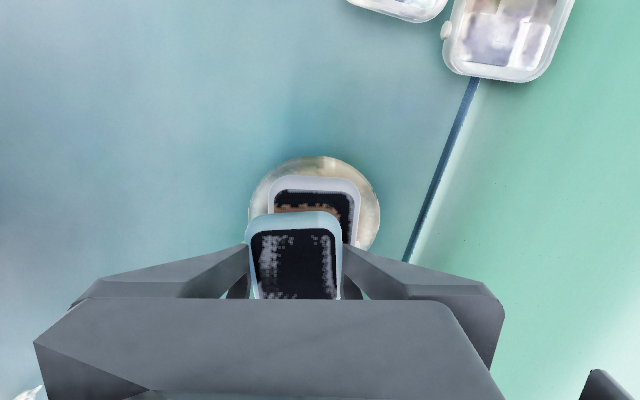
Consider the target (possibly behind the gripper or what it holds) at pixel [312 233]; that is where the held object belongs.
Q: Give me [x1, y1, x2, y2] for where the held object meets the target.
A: [160, 120, 390, 350]
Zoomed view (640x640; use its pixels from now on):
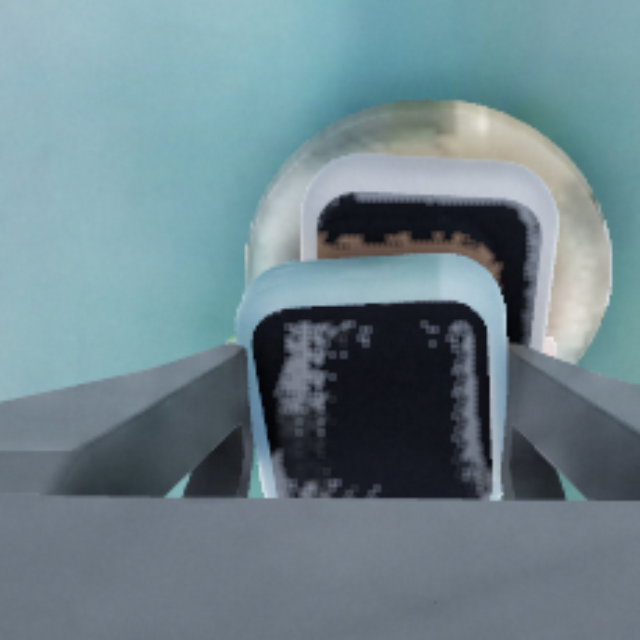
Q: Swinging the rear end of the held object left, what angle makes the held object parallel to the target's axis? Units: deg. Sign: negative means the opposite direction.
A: 1
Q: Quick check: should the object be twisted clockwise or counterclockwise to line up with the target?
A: clockwise
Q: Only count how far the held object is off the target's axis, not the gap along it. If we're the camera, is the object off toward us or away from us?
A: away from us
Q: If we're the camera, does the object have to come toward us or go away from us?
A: toward us
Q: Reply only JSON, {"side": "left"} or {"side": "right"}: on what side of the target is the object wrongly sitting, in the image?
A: {"side": "left"}
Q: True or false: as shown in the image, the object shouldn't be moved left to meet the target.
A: True
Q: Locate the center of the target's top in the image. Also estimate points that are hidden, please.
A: (425, 317)
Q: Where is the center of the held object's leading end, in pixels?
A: (380, 380)
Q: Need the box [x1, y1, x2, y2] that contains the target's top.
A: [308, 187, 549, 431]
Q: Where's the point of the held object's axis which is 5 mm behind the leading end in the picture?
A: (378, 401)
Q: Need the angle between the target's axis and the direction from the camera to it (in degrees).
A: 31
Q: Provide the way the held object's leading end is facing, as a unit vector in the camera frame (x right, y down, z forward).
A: [-0.02, -0.46, 0.89]
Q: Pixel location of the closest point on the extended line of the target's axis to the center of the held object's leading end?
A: (425, 323)
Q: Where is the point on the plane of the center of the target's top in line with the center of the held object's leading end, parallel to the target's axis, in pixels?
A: (380, 374)
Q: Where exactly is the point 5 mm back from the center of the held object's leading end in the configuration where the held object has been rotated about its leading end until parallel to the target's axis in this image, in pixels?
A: (378, 400)
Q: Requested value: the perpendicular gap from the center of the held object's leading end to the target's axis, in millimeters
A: 12.0
